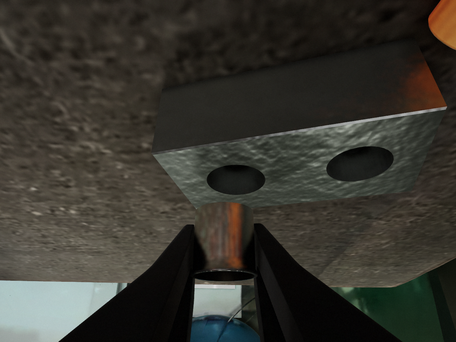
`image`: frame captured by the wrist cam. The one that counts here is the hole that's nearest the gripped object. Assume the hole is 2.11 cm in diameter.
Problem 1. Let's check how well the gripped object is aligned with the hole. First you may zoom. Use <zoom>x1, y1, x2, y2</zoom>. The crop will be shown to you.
<zoom>140, 70, 350, 280</zoom>
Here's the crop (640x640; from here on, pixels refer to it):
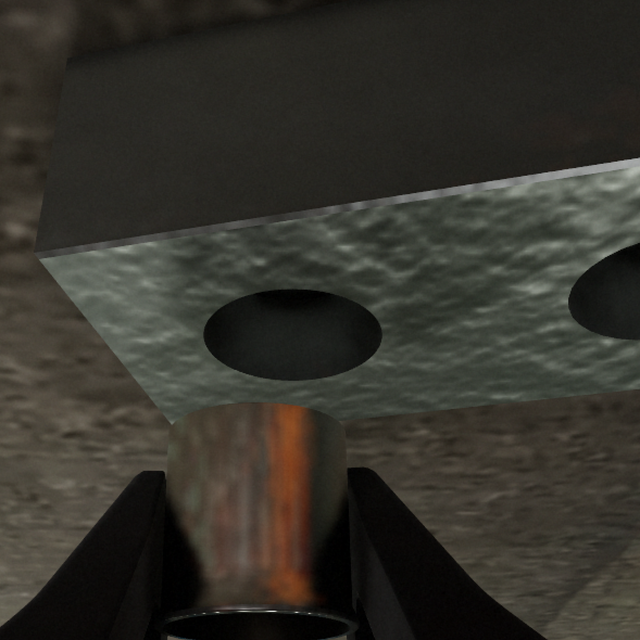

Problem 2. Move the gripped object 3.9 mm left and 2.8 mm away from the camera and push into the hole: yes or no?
No. That move goes the wrong way. Swing the gripped object's rear end 6 degrees towards the camera, pivoting on its leading end. Move the gripped object 3.9 mm right and 2.8 mm away from the camera. Then slide it straight in.

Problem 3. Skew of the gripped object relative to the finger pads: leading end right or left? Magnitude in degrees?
right, 1 degree

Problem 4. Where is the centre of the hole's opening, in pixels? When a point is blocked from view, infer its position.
[292, 338]

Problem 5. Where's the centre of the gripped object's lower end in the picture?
[257, 434]

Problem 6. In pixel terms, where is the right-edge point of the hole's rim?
[381, 339]

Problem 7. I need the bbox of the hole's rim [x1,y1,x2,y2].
[203, 289, 382, 380]

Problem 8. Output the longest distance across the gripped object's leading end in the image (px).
176 px

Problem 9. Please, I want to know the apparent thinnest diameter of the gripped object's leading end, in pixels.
60 px

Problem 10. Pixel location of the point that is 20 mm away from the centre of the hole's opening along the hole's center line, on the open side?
[292, 498]

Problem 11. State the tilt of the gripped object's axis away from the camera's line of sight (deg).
70 degrees

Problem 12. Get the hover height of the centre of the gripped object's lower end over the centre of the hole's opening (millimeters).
13.8 mm

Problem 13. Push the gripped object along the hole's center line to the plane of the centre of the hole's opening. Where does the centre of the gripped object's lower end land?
[259, 325]
